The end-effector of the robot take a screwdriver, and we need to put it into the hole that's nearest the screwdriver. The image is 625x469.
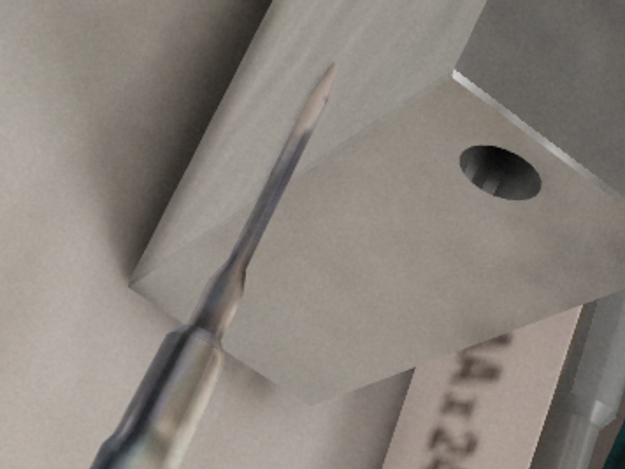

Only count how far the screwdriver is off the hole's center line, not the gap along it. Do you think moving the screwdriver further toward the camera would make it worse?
Yes
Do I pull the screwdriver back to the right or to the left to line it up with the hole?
right
